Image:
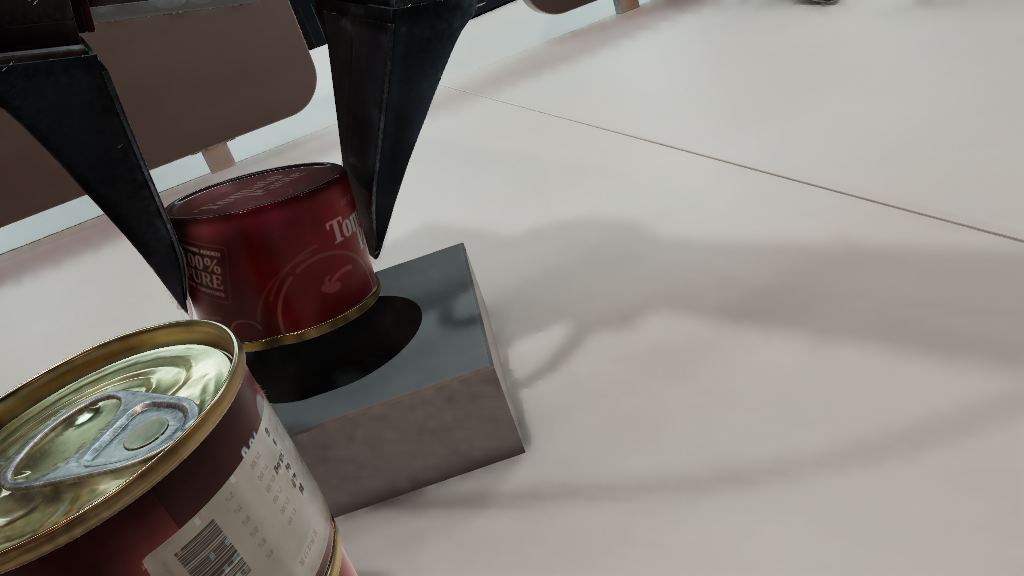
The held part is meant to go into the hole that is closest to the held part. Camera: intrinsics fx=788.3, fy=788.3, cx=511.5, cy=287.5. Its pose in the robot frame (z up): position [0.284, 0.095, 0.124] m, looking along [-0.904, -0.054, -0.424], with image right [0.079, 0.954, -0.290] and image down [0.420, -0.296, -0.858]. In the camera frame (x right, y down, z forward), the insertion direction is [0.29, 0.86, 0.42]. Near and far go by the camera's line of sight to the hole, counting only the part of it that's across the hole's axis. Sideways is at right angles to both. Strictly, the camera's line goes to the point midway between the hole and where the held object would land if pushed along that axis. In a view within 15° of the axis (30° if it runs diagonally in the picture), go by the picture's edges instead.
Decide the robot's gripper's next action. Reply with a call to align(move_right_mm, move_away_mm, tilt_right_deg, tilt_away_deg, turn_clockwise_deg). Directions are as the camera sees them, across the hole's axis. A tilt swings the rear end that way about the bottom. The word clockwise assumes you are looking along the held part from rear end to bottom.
align(6.0, -14.8, -8, -1, 0)

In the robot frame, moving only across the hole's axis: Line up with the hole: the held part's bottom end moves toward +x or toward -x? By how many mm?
+x, 12.1 mm

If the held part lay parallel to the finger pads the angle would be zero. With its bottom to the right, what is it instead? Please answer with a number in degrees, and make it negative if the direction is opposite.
3

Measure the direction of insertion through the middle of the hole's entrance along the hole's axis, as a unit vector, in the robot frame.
[0.00, 0.00, -1.00]

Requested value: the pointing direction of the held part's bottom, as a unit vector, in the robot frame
[0.06, -0.12, -0.99]
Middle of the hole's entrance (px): (332,344)
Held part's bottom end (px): (293,310)
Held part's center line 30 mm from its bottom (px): (263,216)
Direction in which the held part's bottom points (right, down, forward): [0.18, 0.91, 0.37]
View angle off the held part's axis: 70°
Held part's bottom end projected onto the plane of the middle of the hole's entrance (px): (305,335)
